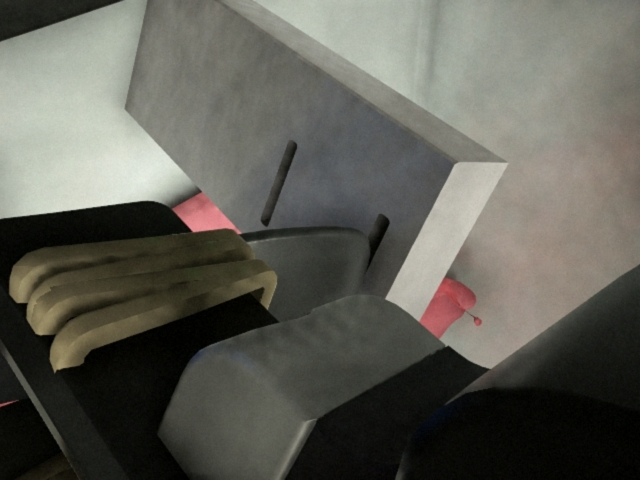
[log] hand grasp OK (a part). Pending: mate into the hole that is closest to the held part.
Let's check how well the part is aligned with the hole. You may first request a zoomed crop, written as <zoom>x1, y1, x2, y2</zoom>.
<zoom>240, 160, 450, 370</zoom>
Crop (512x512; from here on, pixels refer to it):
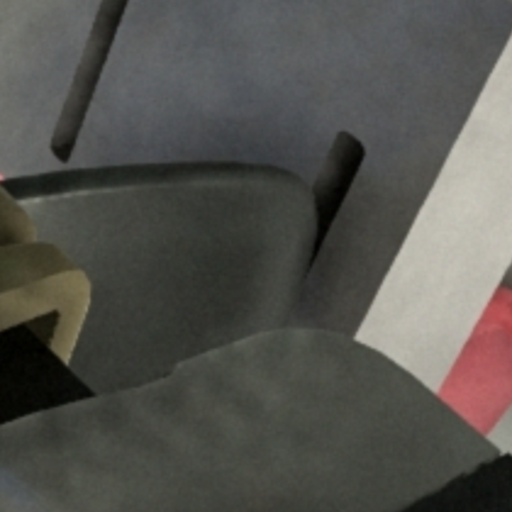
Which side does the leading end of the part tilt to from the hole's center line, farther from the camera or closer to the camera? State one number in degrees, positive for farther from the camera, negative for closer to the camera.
1
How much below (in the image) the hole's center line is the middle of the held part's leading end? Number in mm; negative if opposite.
1.5
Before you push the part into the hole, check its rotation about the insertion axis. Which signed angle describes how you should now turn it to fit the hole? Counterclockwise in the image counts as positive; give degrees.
-9°
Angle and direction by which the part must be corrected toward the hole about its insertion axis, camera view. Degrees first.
9° clockwise
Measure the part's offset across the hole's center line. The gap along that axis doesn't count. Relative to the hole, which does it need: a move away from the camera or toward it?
away
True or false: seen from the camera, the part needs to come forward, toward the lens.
False
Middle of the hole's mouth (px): [300, 249]
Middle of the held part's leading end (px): [298, 270]
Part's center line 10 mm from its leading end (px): [203, 289]
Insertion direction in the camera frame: [0.72, -0.09, 0.69]
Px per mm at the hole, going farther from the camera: 9.9
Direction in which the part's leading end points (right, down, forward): [0.70, -0.09, 0.70]
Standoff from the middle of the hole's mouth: 1.4 mm
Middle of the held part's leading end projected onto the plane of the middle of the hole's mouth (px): [310, 268]
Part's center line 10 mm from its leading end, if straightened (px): [202, 288]
